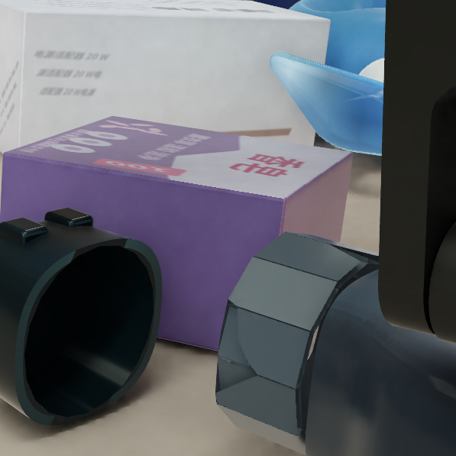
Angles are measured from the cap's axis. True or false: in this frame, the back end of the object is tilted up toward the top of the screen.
True
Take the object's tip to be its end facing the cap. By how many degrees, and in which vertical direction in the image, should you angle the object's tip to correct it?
3° up
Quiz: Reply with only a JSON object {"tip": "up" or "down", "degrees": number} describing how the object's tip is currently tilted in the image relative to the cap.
{"tip": "down", "degrees": 3}
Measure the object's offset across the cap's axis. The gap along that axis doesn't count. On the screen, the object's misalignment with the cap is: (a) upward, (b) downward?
(a) upward
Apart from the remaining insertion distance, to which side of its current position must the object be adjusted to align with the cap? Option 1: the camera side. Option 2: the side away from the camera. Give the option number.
1
